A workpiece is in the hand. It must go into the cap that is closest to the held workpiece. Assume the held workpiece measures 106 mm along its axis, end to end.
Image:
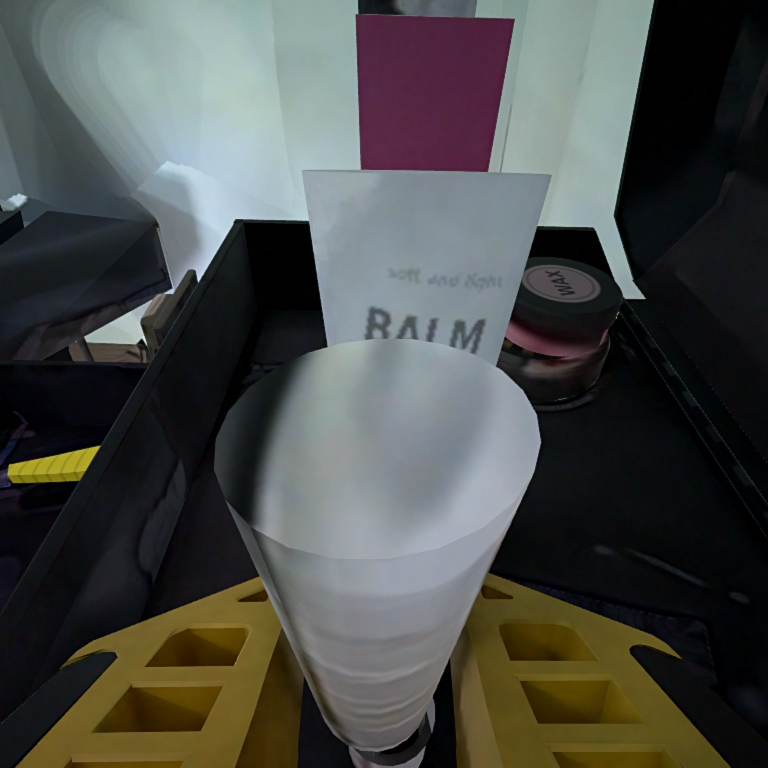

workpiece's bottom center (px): (372, 713)
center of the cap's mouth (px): (388, 709)
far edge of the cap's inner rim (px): (389, 669)
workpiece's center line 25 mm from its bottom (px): (373, 681)
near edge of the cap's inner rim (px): (386, 754)
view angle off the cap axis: 17 deg
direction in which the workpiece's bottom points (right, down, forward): [-0.02, 0.72, 0.69]
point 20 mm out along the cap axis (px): (390, 678)
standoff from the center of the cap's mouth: 3 mm
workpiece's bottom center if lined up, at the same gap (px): (388, 705)
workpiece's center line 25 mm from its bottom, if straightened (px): (372, 672)
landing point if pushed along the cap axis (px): (372, 717)
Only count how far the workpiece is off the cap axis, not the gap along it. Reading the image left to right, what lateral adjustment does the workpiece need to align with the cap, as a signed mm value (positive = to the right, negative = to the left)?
+4 mm
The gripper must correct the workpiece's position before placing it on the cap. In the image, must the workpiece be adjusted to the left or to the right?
To the right
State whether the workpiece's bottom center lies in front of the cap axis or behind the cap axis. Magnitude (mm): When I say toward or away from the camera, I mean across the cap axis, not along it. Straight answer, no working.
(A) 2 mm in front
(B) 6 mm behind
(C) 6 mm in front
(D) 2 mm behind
A
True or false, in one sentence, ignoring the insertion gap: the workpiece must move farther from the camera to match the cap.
True, it must move farther from the camera.
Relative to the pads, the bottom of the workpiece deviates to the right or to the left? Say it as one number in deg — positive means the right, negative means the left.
-1
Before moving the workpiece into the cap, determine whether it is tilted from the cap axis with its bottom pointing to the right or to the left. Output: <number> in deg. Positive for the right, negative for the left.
0
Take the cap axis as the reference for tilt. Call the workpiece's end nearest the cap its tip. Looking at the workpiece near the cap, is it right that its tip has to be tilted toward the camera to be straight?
Yes
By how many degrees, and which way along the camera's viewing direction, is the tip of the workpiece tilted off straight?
4° away from the camera
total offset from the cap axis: 4 mm
